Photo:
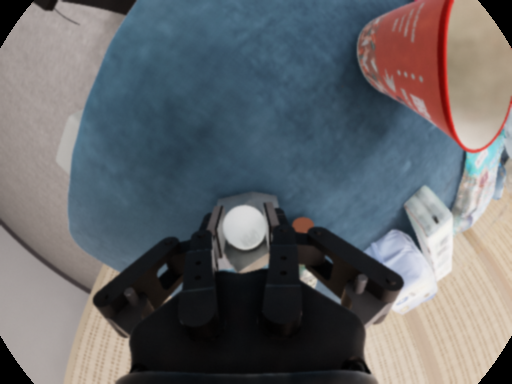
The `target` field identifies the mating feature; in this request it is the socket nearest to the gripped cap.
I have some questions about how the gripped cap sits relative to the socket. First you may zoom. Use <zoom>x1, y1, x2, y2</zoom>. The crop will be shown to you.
<zoom>200, 200, 300, 300</zoom>
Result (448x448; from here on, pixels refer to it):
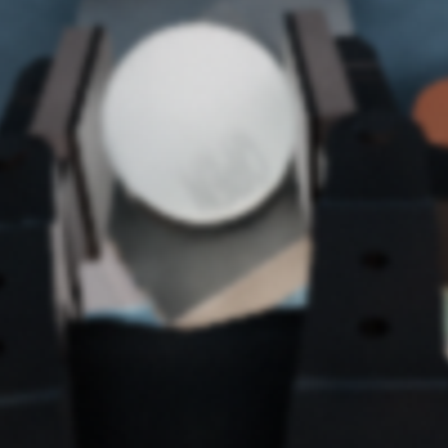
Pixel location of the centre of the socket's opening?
[208, 155]
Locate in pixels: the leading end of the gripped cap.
[203, 132]
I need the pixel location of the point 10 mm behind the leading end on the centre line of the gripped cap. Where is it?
[199, 123]
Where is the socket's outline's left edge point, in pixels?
[122, 178]
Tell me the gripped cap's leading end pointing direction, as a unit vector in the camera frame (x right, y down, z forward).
[0.01, 0.32, 0.95]
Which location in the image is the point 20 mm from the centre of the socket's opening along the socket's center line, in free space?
[191, 93]
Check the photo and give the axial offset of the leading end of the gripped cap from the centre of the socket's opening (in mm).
7 mm
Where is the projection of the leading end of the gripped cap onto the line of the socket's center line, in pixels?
[202, 134]
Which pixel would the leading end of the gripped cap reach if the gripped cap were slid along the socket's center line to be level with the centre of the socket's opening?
[209, 154]
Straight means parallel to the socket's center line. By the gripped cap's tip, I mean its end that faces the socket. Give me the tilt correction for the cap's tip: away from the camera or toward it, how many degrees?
Toward the camera, 24°
